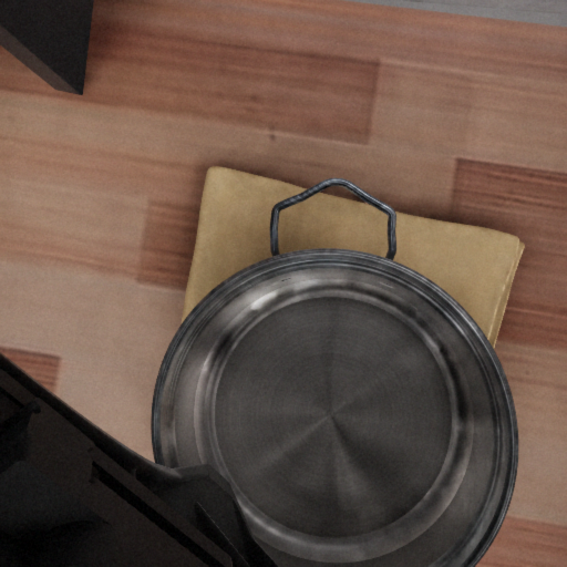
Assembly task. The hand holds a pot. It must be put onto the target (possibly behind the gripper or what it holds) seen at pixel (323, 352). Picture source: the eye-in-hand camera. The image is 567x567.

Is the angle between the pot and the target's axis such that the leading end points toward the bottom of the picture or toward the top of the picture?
down
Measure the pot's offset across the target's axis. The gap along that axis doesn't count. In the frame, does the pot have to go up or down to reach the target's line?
It has to go up in the frame.
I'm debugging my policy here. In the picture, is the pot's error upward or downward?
Downward
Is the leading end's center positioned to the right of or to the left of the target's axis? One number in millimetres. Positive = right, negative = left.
2.0
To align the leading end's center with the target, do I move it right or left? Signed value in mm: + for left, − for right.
2.0
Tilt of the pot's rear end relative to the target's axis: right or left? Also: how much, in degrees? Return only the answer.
2.6° left
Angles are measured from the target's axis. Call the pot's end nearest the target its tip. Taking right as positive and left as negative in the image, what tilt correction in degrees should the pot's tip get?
-2.6°
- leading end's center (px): (330, 413)
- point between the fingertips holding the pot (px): (202, 483)
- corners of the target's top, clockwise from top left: (213, 161), (520, 237), (439, 548), (135, 464)
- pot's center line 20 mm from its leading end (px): (329, 421)
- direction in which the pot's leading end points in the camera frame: [0.10, 0.10, 0.99]
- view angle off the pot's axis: 7.0°
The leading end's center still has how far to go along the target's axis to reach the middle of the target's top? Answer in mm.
Hard to tell when looking along the axis: about 0 to 17 mm. A look from the side would settle it.
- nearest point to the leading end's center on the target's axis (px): (323, 355)
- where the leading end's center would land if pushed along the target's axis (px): (329, 408)
